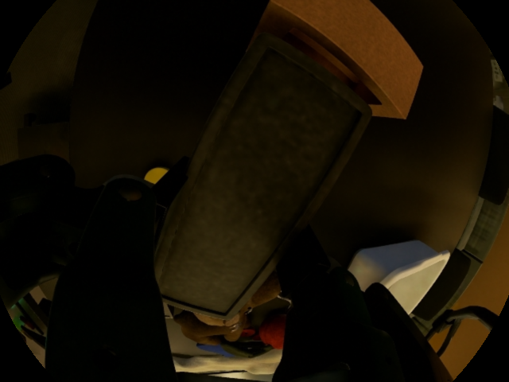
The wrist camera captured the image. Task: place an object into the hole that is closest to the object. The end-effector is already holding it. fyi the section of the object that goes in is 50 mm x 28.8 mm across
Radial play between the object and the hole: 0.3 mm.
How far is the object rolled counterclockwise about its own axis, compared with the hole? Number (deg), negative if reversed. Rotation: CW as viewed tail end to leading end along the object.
3
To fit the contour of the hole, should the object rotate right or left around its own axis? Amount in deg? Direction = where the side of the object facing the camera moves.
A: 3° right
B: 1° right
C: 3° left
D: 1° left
A
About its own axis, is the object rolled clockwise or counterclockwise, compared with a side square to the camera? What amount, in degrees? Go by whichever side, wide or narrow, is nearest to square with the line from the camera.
14° clockwise
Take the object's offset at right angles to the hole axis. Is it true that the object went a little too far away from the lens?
No
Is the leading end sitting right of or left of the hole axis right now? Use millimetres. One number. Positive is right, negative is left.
-5
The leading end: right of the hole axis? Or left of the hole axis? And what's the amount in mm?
5 mm left
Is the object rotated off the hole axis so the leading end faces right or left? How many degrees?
1° left
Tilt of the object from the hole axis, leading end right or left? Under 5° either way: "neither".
neither
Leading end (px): (309, 76)
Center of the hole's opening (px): (326, 72)
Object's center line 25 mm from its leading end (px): (280, 128)
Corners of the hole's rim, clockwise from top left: (292, 25), (383, 104), (345, 105), (270, 50)
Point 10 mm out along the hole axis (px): (317, 88)
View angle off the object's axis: 65°
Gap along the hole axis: 11 mm
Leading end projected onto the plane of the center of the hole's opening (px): (320, 57)
